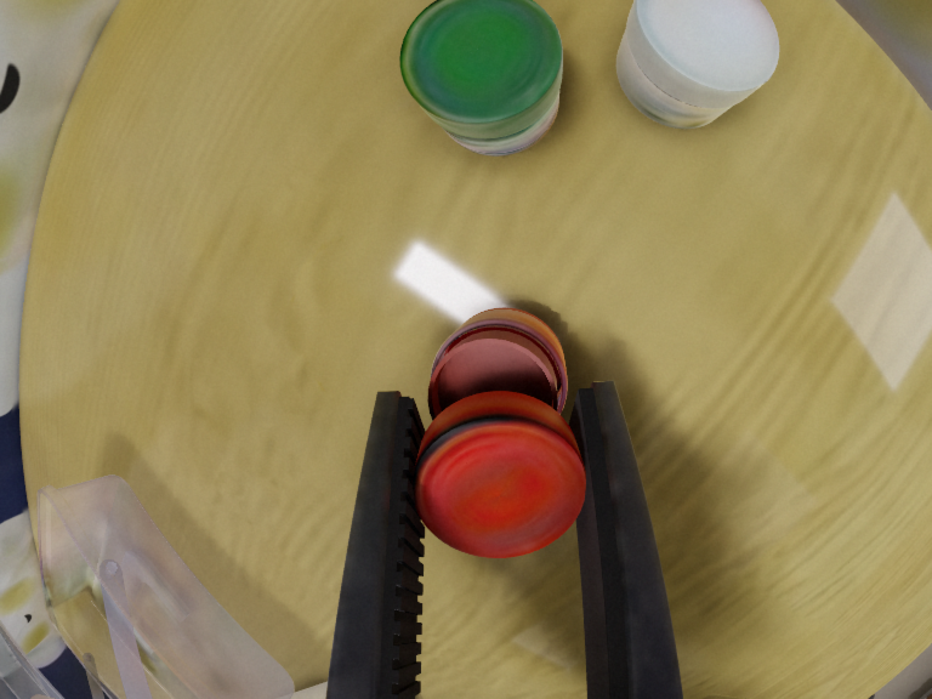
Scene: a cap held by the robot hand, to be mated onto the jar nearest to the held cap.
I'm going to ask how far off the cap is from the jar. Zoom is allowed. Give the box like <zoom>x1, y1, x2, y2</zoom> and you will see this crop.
<zoom>360, 270, 700, 610</zoom>
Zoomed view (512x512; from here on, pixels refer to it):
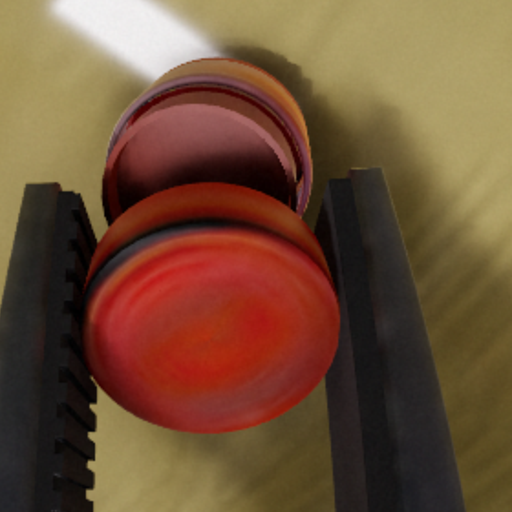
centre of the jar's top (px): [197, 201]
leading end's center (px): [208, 292]
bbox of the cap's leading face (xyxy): [88, 181, 327, 384]
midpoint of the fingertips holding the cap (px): [205, 224]
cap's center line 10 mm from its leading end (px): [209, 333]
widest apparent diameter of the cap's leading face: 239 px
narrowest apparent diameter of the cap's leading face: 202 px
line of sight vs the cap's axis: 32°
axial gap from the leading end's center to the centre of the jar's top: 5.0 mm
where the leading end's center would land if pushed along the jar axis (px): [212, 276]
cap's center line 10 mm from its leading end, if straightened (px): [198, 329]
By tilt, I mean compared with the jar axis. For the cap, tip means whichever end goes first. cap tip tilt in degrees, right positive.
-8
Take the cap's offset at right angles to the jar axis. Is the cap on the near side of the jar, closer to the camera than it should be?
No
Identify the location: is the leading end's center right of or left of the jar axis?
right
